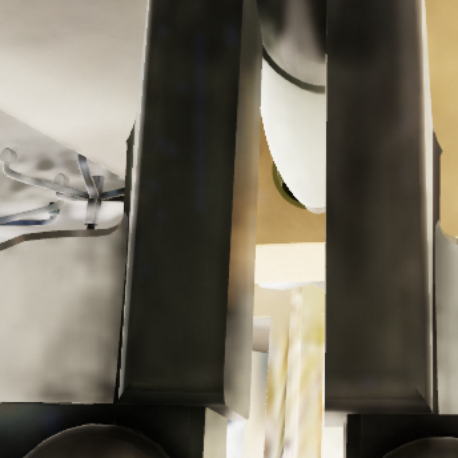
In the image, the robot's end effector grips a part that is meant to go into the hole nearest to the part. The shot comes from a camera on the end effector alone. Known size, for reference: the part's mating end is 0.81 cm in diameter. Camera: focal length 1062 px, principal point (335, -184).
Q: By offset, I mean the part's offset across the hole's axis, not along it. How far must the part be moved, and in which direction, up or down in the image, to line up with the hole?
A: 6 mm up

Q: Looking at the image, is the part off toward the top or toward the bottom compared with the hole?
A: It's off toward the bottom of the image.

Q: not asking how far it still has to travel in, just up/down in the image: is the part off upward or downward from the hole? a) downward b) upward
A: a

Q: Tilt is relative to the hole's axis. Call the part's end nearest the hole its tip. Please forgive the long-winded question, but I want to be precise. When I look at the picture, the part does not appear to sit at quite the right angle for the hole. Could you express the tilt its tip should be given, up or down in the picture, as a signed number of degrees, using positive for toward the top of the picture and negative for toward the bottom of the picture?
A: +3°

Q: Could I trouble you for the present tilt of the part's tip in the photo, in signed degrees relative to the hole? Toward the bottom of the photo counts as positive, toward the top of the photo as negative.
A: +3°

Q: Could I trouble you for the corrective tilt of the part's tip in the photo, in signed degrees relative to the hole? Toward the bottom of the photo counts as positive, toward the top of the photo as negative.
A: -3°

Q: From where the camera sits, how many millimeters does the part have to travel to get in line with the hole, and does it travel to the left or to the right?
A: 1 mm, to the left
